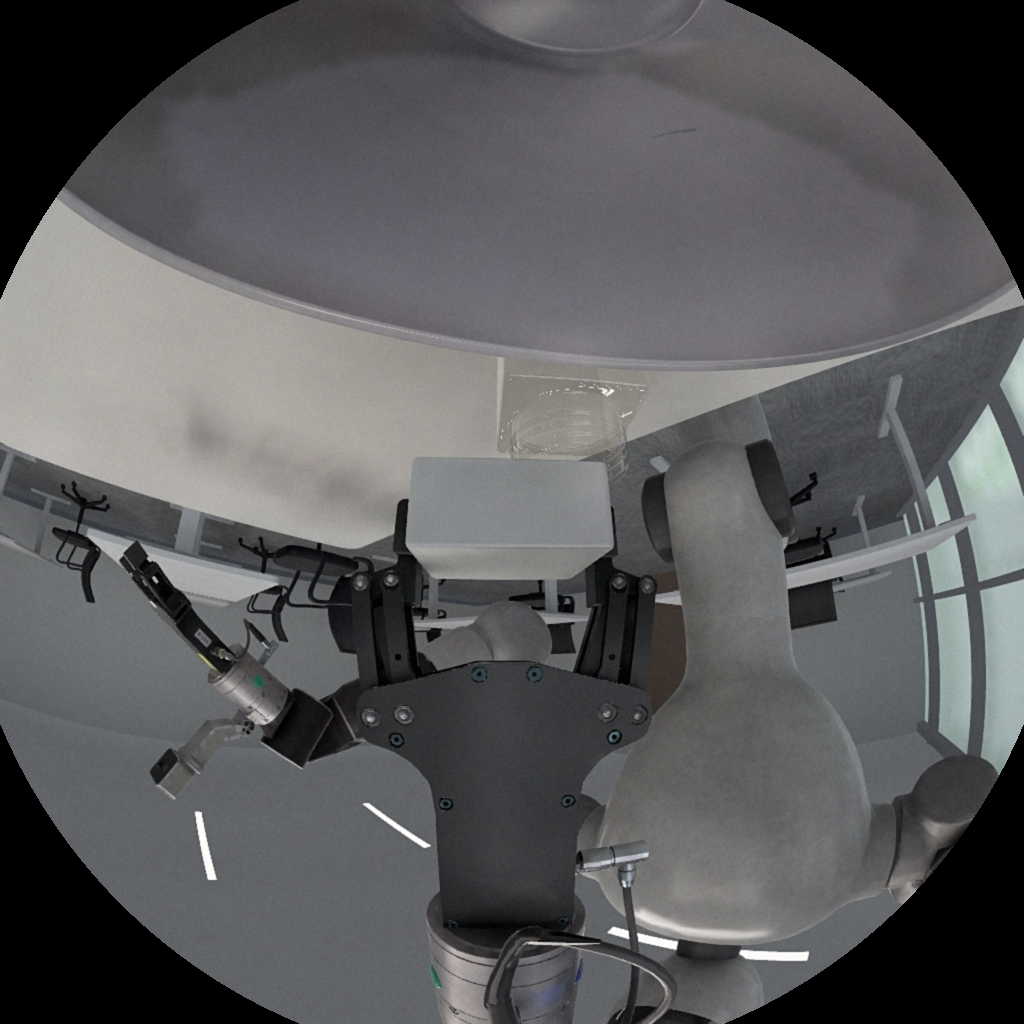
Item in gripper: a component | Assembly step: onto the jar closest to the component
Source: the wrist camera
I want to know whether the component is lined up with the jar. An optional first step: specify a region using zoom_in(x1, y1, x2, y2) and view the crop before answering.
zoom_in(310, 250, 770, 710)
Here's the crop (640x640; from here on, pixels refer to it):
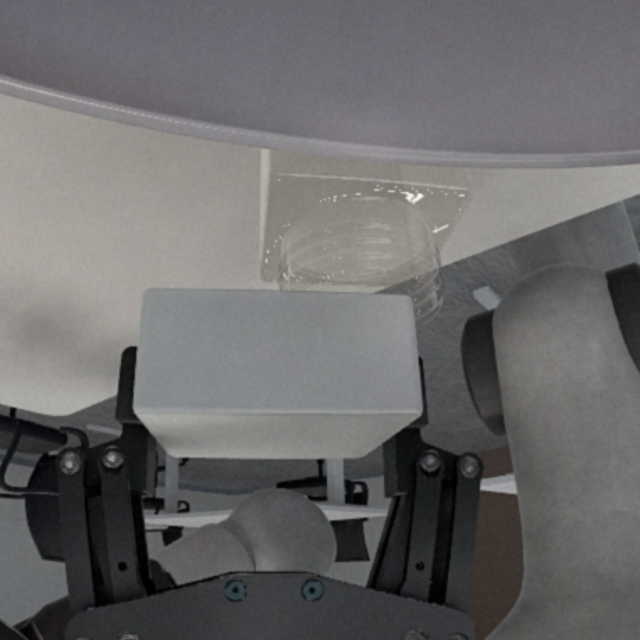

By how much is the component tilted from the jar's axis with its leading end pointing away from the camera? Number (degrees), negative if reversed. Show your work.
Leading end at (272, 340)
20 mm back along its center line: (272, 417)
If it were straight, that would be at (272, 416)
The difference has a component of 0.7 px farther from the camera
At about 1.12 px/mm, that's 0.7 / 1.12 = 0.6 mm
Its tail end leans asin(0.6 / 20) = 2° that way, so its leading end points closer to the camera
So: -2

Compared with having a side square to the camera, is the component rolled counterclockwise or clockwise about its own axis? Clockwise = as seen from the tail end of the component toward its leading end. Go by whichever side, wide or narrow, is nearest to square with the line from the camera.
clockwise

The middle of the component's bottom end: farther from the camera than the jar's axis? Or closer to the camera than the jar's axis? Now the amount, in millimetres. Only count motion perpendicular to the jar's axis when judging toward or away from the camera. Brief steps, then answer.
Leading end at (272, 340), jar at (363, 310)
Gap along the axis ≈ 12.5 mm
Pushed straight on, it lands at (271, 296)
Its miss has a component of 18.7 px closer to the camera
Scale that way ≈ 1.66 px/mm
Offset = 18.7 / 1.66 = 11.3 mm
So: 11.3 mm closer

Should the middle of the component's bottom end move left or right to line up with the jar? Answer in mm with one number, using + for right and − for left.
24.7

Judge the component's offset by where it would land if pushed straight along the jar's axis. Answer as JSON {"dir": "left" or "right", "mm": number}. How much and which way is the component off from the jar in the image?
{"dir": "left", "mm": 24.7}

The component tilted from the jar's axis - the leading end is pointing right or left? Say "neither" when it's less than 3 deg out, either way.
neither
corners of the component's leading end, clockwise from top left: (140, 287), (415, 294), (359, 375), (173, 372)
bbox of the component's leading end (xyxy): [140, 287, 415, 375]
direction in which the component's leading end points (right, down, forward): [-0.01, -0.95, 0.32]
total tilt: 2 deg
